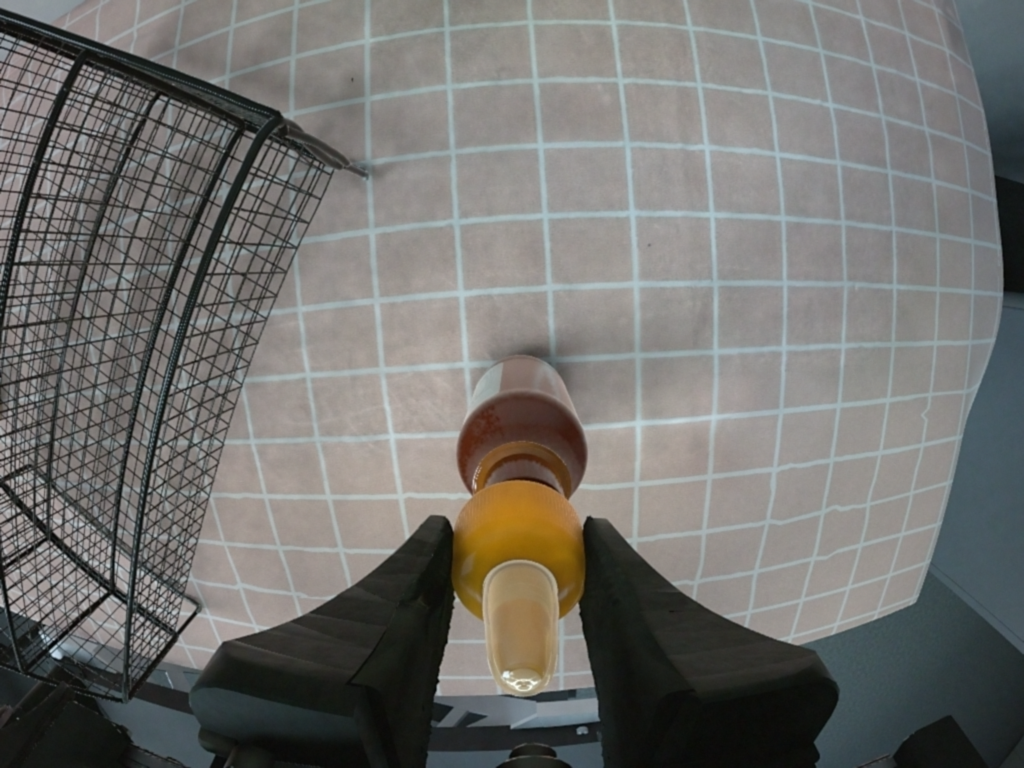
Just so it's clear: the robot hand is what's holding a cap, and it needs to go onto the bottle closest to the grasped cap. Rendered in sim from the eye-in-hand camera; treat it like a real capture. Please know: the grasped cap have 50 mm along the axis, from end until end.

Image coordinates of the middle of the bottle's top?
(523, 515)
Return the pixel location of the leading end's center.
(518, 537)
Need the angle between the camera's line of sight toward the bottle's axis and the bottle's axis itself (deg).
28.3
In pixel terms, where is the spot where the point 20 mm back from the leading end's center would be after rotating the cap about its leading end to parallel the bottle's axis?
(518, 584)
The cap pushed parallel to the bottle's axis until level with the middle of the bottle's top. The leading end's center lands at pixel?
(517, 507)
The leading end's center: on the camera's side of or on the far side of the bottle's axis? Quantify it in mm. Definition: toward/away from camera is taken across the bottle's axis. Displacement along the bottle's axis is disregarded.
2.8 mm to the camera's side
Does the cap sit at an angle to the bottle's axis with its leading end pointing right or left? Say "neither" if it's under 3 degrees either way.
neither
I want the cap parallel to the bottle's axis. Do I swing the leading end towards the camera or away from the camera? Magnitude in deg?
0.5 degrees towards
